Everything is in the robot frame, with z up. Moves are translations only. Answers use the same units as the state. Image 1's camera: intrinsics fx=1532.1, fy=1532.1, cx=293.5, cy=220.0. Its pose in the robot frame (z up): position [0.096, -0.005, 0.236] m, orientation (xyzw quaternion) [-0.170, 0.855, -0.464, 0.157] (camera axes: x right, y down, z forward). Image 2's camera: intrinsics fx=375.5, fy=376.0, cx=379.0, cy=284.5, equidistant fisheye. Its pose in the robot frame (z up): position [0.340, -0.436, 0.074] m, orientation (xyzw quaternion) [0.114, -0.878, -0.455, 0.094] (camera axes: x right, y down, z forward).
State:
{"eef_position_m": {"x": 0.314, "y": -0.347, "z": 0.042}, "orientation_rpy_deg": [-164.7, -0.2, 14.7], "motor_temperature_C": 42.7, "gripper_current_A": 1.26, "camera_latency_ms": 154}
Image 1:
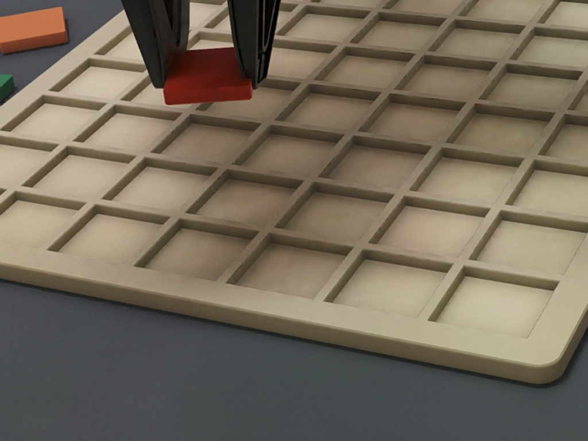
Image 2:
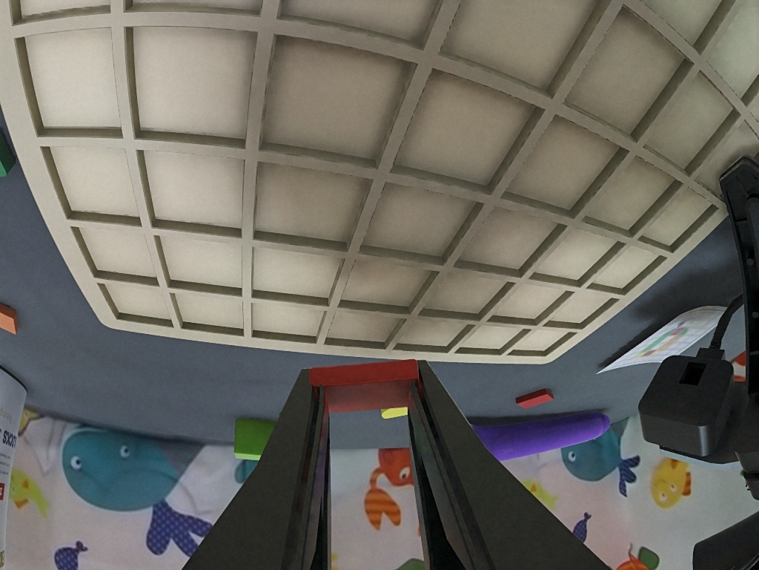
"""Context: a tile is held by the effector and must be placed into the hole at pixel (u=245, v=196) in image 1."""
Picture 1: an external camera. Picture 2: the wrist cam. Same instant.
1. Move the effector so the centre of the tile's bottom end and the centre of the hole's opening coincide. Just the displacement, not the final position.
{"x": -0.009, "y": 0.007, "z": -0.034}
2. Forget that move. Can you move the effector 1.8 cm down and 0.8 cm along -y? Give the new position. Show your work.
Now at {"x": 0.314, "y": -0.347, "z": 0.042}
Move by {"x": 0.000, "y": -0.008, "z": -0.018}
x: 0.314 + 0.000 = 0.314
y: -0.347 - 0.008 = -0.355
z: 0.042 - 0.018 = 0.024
Final answer: {"x": 0.314, "y": -0.355, "z": 0.024}
